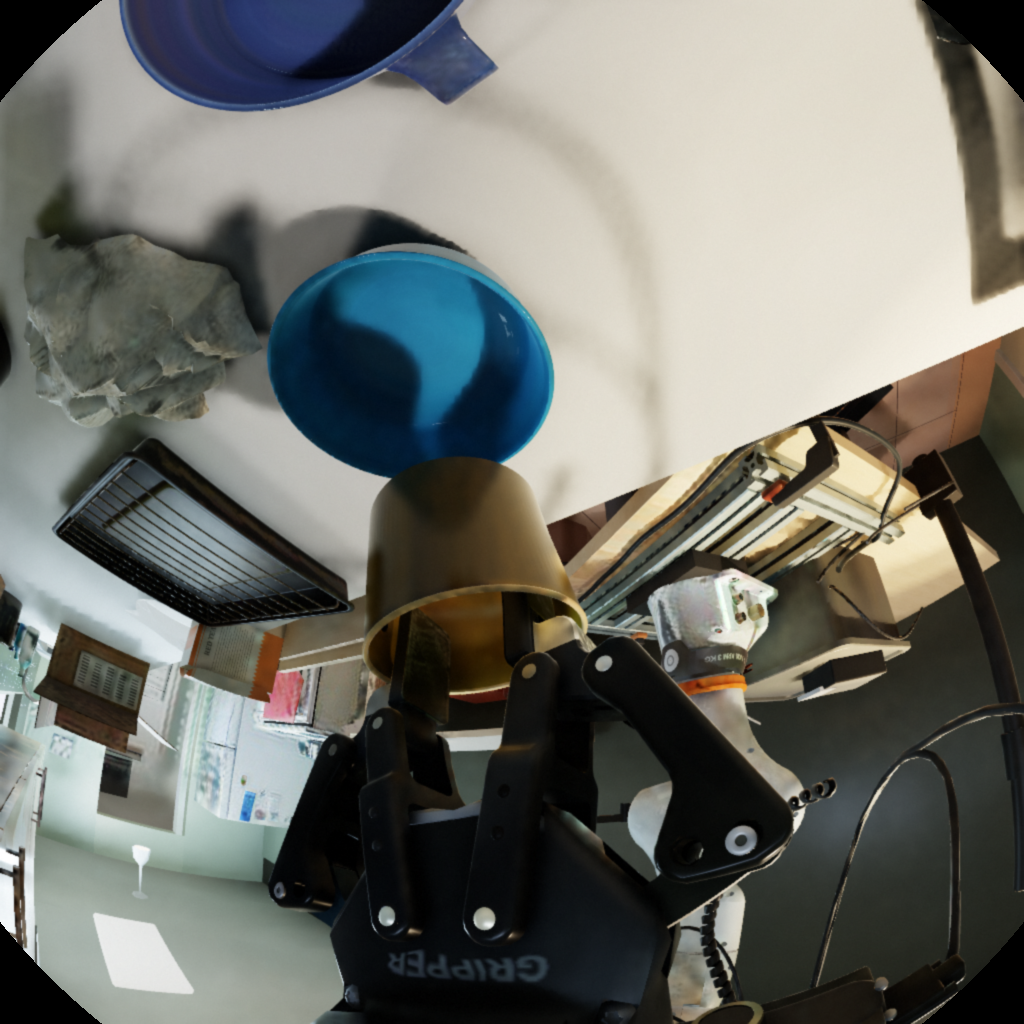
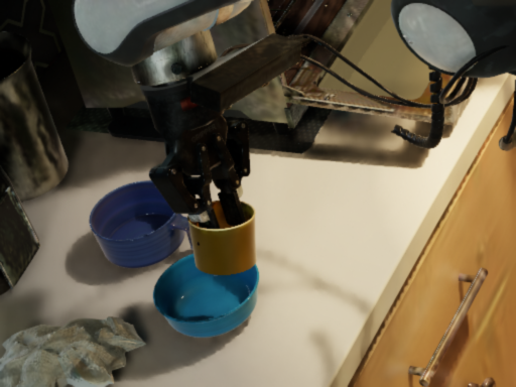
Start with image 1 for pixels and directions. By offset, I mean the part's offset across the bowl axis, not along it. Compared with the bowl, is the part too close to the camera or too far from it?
Too far

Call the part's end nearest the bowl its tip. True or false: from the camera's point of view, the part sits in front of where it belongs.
False

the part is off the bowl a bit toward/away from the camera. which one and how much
away, 24.0 mm

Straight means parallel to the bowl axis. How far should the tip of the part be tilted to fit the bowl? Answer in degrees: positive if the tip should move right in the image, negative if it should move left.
+10°

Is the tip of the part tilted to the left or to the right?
The tip is tilted to the left.

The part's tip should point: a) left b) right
b

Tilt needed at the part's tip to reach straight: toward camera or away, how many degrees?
Toward, 11°

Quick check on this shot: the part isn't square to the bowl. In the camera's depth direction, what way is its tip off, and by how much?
Away from the camera, 11°

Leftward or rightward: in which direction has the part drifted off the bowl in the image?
Rightward

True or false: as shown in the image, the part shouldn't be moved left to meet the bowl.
False
